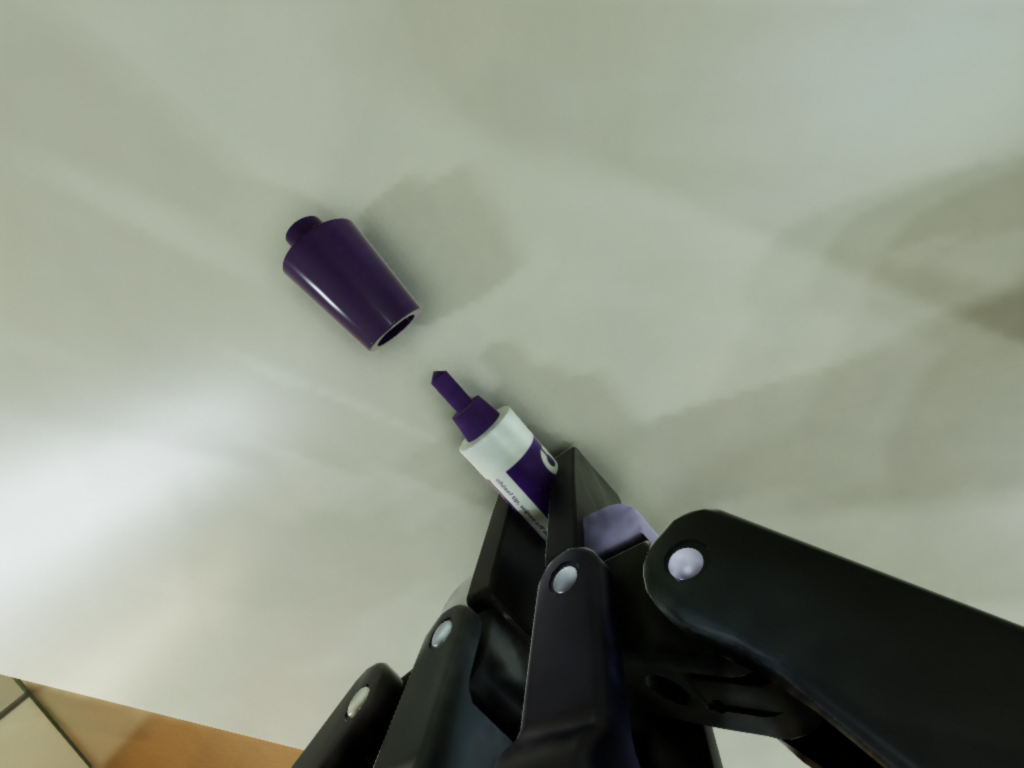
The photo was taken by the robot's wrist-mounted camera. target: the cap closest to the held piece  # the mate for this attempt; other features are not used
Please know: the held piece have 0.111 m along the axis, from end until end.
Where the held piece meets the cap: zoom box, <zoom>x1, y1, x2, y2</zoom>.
<zoom>350, 270, 530, 450</zoom>
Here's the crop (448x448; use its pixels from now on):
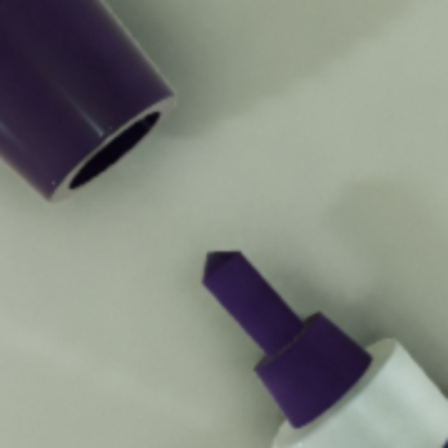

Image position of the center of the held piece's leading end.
[207, 251]

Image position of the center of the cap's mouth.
[115, 150]

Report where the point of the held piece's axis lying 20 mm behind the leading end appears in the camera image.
[338, 398]

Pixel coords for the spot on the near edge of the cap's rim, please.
[108, 142]

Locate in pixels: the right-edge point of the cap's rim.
[160, 112]

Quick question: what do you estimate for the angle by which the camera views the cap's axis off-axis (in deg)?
81°

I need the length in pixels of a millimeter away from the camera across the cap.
1.7

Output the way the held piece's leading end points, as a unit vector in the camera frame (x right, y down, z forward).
[-0.64, -0.75, -0.16]

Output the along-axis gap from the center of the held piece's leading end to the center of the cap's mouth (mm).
12.8 mm

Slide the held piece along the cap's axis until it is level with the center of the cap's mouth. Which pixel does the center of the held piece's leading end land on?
[115, 153]
